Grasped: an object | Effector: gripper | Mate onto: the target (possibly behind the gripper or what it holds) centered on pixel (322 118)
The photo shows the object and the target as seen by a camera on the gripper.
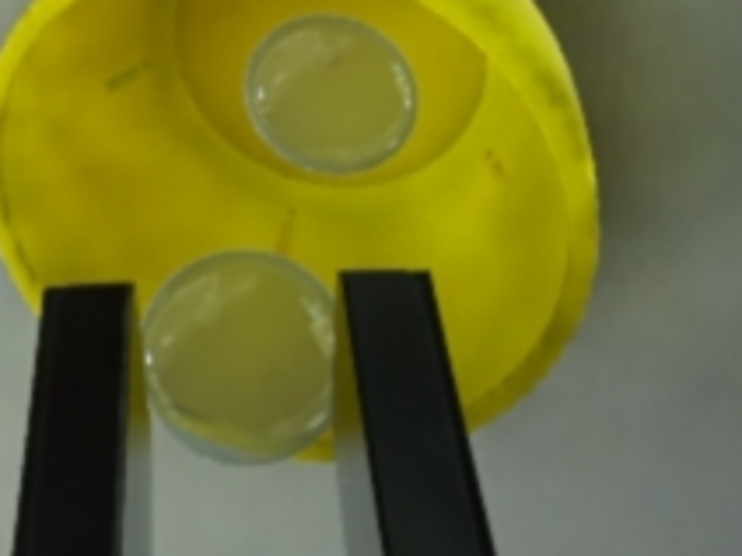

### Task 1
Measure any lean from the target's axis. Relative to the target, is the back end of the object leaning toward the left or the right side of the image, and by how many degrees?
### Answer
Toward the right side, 12.3 degrees
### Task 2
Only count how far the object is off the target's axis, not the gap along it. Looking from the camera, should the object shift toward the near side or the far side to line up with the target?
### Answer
Near side
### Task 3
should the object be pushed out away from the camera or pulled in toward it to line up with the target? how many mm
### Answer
pulled in toward the camera, 3.6 mm
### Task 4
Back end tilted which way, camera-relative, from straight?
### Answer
Toward the camera.
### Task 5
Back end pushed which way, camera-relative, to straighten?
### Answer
Away from the camera.
